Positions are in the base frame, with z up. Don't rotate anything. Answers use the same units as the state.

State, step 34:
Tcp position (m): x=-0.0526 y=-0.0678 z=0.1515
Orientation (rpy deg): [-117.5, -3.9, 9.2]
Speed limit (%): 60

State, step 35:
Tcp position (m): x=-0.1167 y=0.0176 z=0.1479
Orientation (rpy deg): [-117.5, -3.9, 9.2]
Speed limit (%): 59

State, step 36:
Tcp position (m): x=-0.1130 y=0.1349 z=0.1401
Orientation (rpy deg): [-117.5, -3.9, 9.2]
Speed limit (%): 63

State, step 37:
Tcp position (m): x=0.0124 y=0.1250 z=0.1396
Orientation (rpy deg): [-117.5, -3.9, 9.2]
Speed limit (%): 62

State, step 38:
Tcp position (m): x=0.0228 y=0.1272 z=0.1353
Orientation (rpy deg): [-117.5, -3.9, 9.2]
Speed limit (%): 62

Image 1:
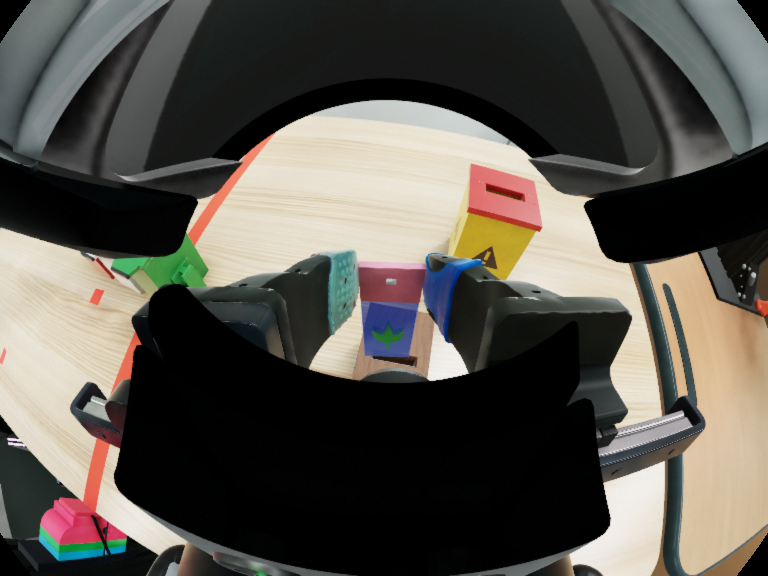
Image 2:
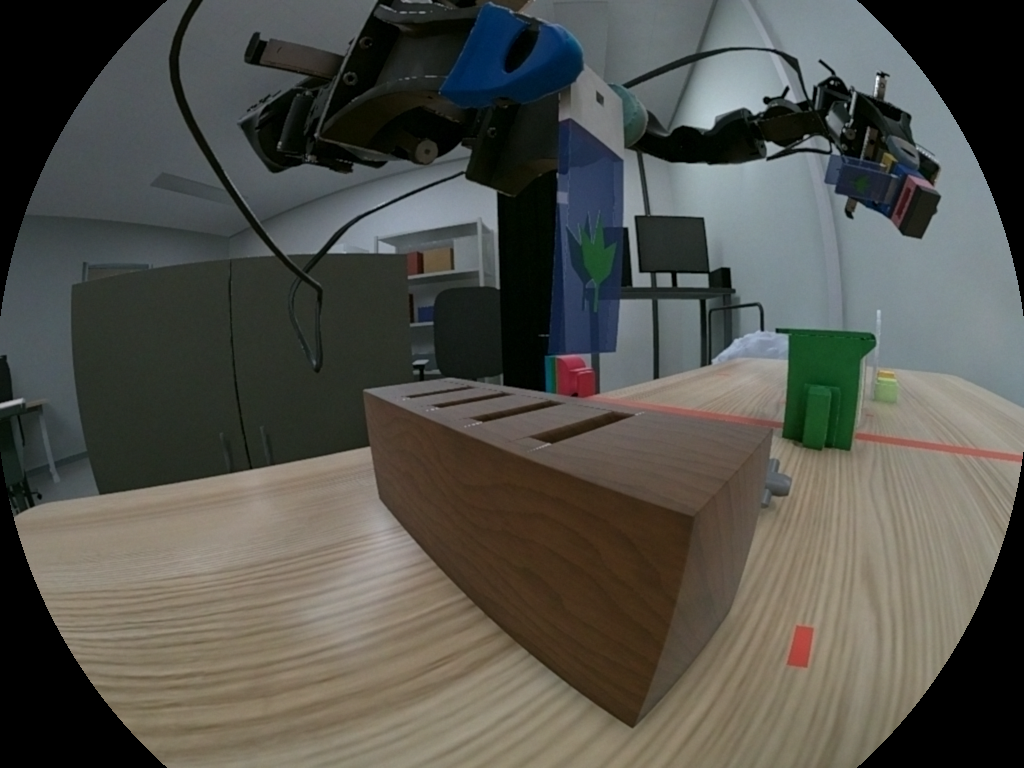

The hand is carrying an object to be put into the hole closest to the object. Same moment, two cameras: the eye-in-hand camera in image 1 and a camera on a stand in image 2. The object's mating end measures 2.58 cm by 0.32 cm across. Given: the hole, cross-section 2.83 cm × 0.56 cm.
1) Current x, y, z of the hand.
x=0.0228 y=0.1272 z=0.1353

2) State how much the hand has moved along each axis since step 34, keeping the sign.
x=0.0754 y=0.1950 z=-0.0162
